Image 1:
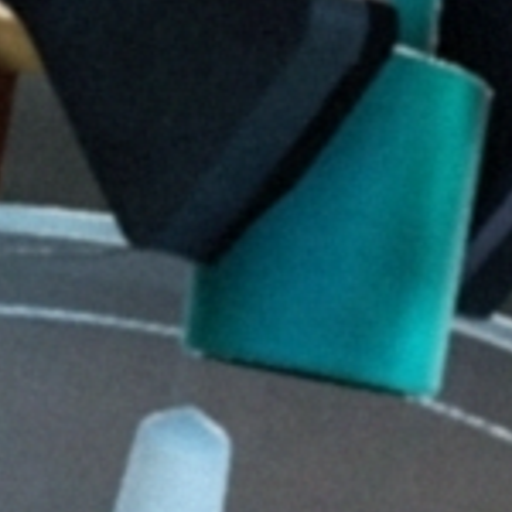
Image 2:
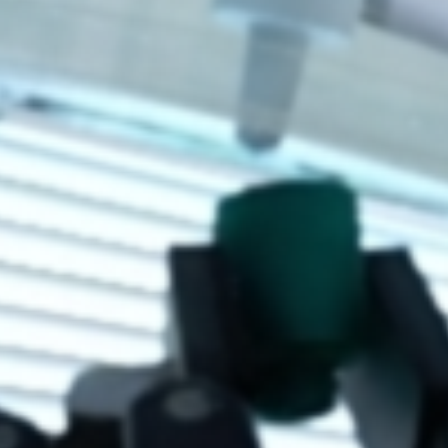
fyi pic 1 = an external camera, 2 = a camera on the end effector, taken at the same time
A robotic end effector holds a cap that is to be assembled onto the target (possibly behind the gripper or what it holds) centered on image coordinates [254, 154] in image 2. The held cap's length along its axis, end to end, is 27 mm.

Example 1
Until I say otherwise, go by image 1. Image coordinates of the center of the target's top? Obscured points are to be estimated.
[188, 414]
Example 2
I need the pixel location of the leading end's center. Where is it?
[306, 377]
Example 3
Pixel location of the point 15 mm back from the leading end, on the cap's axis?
[341, 148]
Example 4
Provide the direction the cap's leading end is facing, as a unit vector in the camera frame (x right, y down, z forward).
[-0.17, 0.97, -0.18]
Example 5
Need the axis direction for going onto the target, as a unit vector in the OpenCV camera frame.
[-0.18, 0.96, 0.22]
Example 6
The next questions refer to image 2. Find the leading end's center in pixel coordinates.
[285, 199]
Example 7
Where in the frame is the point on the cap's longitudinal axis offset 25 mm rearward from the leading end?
[292, 399]
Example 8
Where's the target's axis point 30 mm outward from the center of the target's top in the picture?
[199, 399]
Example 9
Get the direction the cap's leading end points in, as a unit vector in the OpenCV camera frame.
[0.00, -0.94, 0.34]
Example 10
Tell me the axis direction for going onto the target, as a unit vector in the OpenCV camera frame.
[0.22, -0.98, 0.01]
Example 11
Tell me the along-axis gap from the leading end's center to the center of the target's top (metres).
0.0043 m
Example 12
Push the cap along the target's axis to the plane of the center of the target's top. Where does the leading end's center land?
[292, 165]
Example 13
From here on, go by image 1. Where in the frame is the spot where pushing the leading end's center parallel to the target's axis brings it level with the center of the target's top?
[293, 438]
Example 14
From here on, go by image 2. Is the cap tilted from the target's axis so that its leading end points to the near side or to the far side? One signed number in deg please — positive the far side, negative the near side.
19
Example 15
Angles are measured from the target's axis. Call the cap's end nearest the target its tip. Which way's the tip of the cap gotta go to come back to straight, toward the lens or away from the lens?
Toward
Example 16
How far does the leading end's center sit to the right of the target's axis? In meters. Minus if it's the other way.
0.0048
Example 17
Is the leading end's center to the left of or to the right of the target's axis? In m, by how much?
right, 0.0048 m
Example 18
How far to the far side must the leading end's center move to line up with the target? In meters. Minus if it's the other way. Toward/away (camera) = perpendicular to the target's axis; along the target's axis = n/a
-0.0049
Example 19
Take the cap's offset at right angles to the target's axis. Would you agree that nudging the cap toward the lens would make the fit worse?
No
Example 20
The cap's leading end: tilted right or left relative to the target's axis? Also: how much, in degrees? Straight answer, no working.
left, 14 degrees
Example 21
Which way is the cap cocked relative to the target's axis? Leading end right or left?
left
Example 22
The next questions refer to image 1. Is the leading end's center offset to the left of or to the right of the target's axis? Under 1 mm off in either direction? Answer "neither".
right
